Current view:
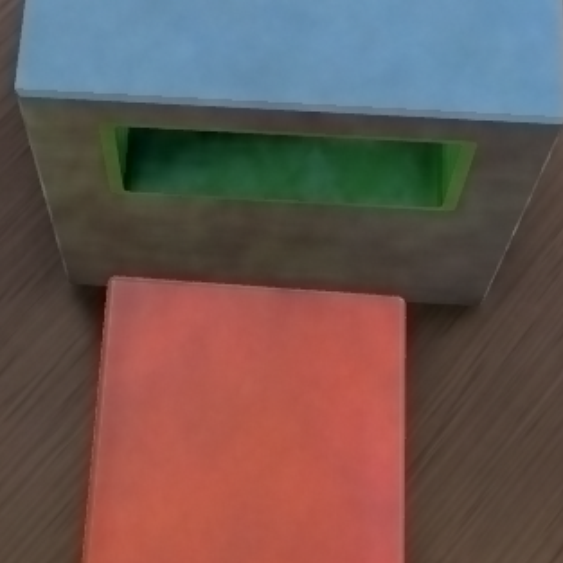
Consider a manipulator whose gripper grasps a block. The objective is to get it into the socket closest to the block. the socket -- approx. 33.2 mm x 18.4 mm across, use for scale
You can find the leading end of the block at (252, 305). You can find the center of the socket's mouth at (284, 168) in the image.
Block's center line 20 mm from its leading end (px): (241, 518)
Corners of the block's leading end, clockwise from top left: (108, 273), (406, 295), (386, 334), (107, 314)
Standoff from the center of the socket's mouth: 13 mm
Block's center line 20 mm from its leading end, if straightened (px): (241, 519)
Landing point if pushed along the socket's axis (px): (259, 178)
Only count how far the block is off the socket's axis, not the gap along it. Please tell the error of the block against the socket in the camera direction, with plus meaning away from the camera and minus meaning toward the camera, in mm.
+3 mm
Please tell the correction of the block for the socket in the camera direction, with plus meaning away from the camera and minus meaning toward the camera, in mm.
-3 mm
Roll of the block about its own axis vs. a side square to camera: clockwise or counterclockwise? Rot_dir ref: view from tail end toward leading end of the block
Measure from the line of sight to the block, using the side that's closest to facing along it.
Clockwise
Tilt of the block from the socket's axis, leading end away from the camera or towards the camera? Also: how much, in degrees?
Away, 0.9°
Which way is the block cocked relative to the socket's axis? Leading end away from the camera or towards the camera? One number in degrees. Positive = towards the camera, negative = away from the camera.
-0.9
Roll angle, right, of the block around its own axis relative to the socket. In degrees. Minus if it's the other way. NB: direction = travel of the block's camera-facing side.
3.7
